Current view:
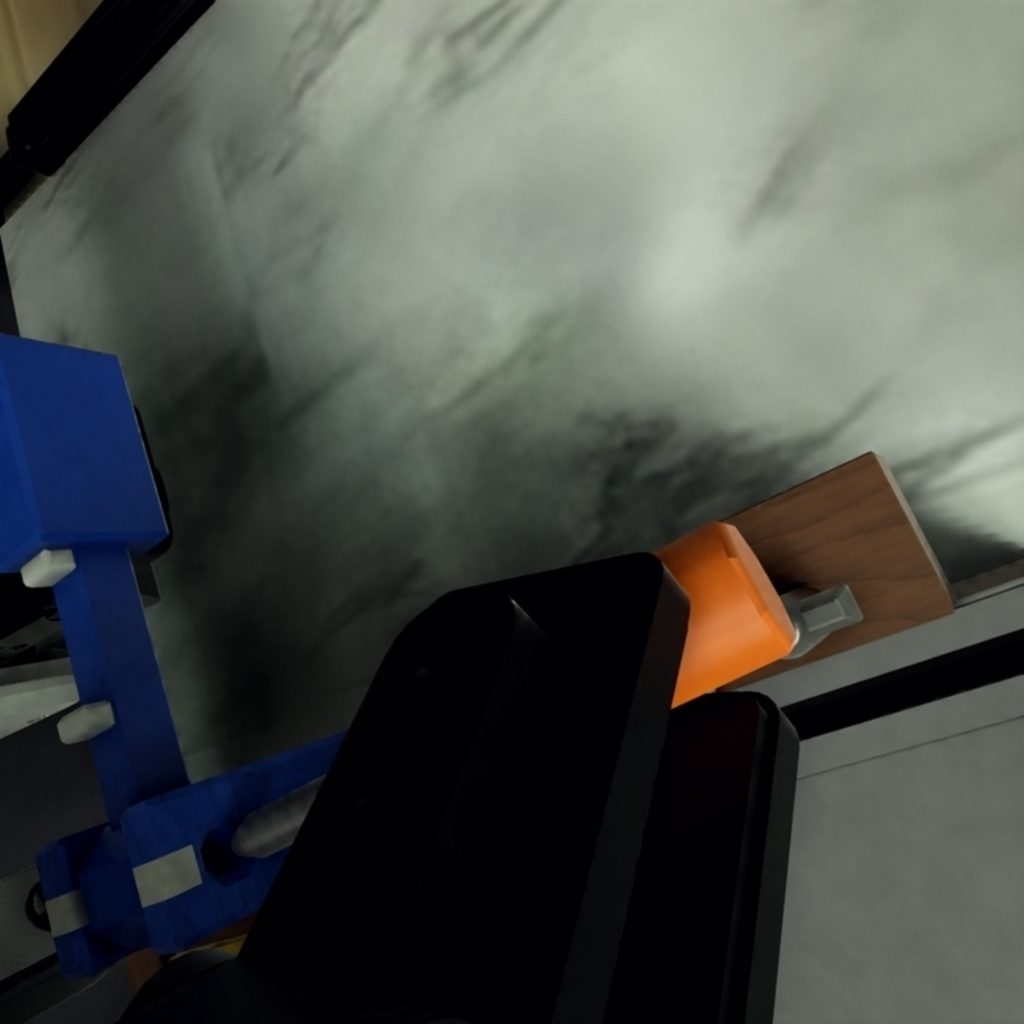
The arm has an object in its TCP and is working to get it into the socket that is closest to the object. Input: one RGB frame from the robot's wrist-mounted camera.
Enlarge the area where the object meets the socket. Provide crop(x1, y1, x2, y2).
crop(170, 770, 350, 950)
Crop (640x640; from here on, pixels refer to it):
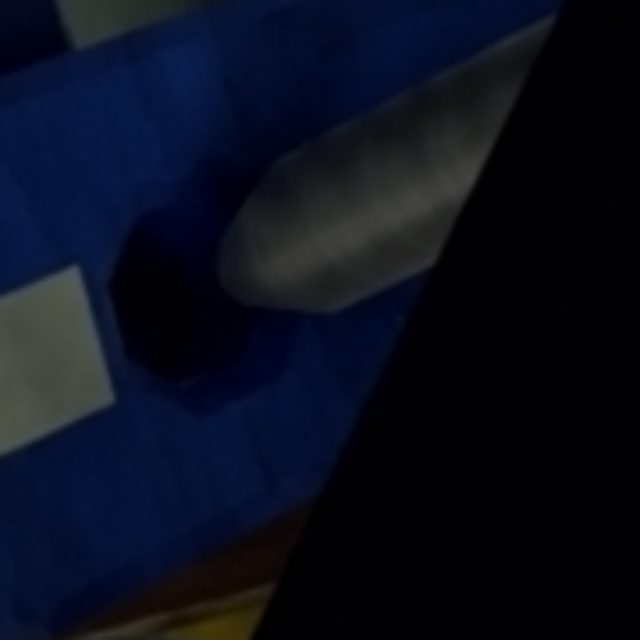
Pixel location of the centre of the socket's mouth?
[206, 282]
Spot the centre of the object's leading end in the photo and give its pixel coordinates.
[242, 267]
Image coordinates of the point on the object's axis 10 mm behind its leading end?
[429, 172]
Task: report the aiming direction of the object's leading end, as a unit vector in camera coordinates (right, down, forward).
[-0.81, 0.49, 0.33]
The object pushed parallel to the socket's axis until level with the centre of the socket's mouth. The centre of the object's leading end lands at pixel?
[211, 278]
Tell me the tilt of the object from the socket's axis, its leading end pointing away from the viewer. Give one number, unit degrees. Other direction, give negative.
-7
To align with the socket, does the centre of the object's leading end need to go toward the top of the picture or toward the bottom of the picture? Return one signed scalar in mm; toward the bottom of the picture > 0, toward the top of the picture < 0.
0.1
